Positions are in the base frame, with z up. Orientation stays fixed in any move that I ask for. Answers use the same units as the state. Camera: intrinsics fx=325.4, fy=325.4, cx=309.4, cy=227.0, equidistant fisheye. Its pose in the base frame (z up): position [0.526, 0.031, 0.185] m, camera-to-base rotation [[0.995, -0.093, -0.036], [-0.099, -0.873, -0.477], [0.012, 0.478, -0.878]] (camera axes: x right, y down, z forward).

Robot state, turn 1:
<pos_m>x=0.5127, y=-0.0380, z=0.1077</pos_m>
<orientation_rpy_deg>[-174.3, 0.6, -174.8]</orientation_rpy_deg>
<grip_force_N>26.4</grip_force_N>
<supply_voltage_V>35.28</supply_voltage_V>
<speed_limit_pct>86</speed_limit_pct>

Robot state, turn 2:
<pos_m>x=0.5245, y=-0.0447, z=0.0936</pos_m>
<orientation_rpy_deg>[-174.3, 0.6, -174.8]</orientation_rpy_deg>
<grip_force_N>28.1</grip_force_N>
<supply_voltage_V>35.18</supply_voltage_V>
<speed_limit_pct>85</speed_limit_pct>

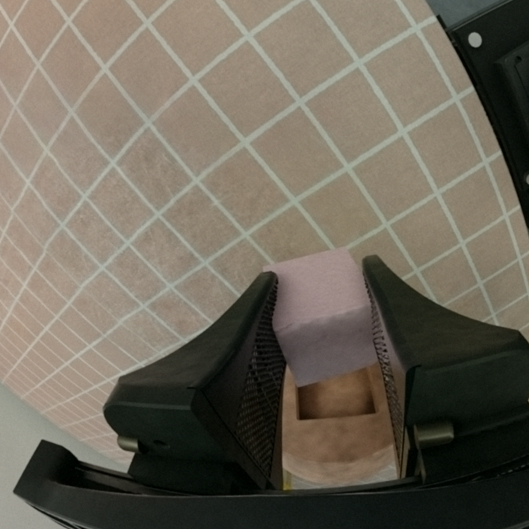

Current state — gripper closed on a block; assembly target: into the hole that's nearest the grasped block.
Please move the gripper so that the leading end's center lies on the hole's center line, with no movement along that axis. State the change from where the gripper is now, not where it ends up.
x=0.0002, y=0.0000, z=0.0001

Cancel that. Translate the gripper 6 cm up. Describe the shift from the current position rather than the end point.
x=0.0000, y=0.0000, z=0.0600

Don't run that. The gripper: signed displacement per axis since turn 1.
x=0.0118, y=-0.0067, z=-0.0141

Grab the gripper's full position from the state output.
x=0.5245, y=-0.0447, z=0.0936
